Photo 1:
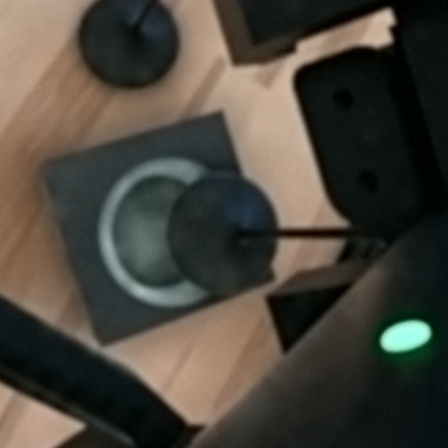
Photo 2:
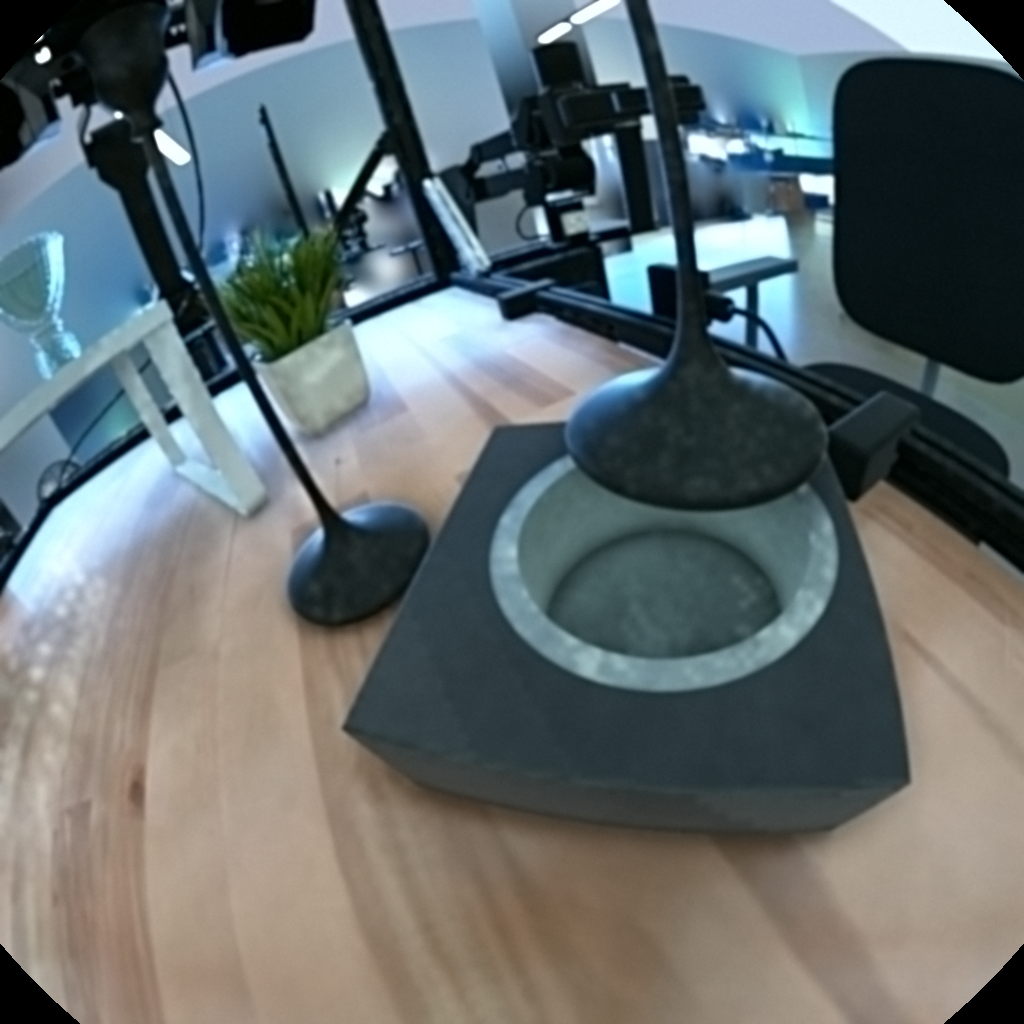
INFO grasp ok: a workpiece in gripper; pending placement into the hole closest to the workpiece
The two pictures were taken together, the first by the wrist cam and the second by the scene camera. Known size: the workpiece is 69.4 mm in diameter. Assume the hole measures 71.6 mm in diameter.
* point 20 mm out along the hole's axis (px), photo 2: (660, 458)
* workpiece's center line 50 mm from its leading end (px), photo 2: (684, 236)
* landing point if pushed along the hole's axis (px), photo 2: (696, 463)
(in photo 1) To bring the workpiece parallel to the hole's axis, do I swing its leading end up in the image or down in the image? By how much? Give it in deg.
0 degrees
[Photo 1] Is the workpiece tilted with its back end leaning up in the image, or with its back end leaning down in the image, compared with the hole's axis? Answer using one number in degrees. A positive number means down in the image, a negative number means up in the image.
0
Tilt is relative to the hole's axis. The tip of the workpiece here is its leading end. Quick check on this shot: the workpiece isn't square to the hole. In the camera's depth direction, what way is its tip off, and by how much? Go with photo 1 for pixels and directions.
Toward the camera, 3°
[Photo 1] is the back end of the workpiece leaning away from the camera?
yes
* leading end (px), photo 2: (696, 431)
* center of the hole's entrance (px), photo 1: (172, 232)
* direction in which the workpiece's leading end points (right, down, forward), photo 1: [-0.44, 0.11, 0.89]
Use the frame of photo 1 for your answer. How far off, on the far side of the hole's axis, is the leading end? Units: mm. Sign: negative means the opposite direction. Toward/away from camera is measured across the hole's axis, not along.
27
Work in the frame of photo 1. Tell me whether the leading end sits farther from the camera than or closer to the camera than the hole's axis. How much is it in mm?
farther, 27 mm
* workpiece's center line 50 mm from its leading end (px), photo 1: (261, 233)
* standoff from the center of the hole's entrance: 11 mm
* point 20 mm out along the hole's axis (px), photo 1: (181, 232)
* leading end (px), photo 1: (222, 233)
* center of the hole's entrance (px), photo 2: (663, 526)
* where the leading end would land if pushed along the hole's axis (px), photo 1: (216, 233)
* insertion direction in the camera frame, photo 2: [0.24, 0.74, 0.63]
